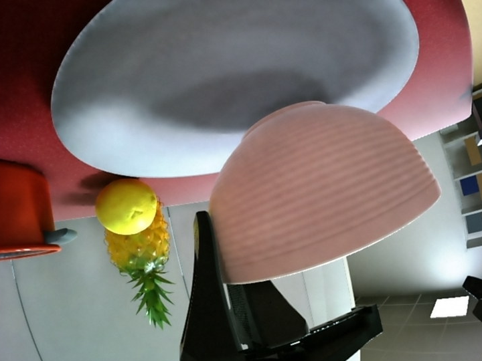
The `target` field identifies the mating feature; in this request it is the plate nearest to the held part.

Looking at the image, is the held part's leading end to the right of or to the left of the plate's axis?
right
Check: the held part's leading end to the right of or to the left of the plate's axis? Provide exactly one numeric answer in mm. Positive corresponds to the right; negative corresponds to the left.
22
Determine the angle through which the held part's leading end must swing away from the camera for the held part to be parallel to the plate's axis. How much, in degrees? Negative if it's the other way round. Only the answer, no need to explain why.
-1
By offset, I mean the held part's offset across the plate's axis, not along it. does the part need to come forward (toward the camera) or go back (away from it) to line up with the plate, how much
forward, 15 mm
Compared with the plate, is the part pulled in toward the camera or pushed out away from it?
Pushed out
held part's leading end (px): x=285, y=127
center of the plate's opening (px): x=248, y=123
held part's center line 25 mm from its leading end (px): x=300, y=160
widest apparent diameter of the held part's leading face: 96 px
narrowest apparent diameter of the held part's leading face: 34 px
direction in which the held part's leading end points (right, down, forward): [-0.36, -0.92, 0.17]
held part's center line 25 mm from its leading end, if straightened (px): x=295, y=162
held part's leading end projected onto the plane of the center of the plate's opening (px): x=283, y=122
